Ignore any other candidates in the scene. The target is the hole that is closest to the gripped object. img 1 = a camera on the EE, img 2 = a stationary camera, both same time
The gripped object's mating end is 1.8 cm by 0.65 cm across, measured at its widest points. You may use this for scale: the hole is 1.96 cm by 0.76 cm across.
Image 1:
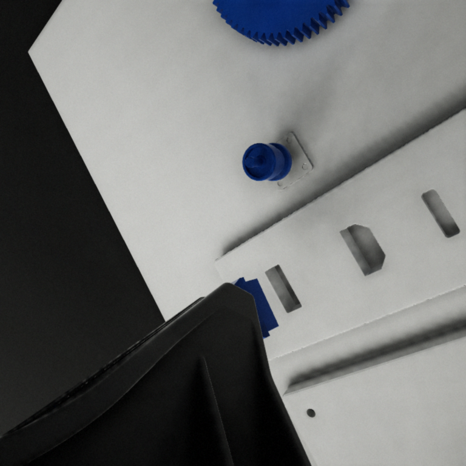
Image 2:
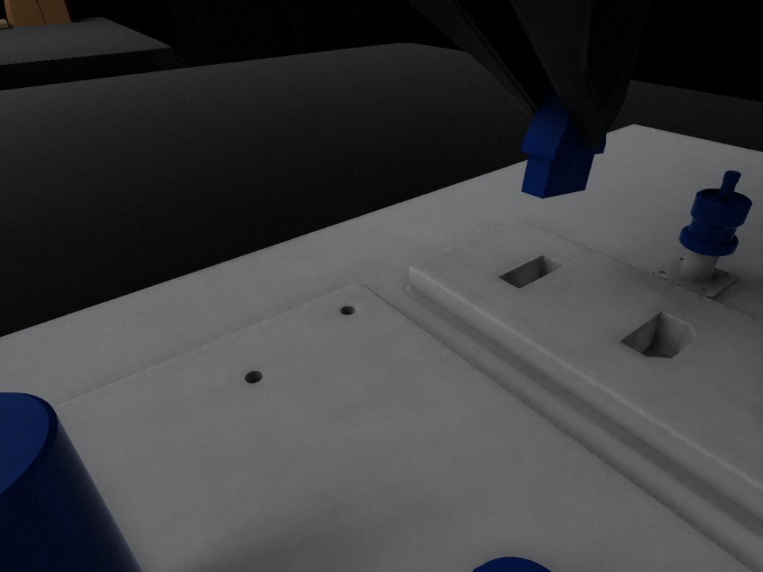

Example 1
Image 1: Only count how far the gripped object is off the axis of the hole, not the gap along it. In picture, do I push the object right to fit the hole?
No

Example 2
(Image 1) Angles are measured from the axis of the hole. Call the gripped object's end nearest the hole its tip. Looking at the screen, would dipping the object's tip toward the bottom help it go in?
No

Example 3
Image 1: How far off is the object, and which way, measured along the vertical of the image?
1.5 mm toward the top

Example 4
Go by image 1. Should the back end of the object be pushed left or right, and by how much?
Right, 6°

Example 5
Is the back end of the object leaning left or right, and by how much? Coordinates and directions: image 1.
Left, 6°

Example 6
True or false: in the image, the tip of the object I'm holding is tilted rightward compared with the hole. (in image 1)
True
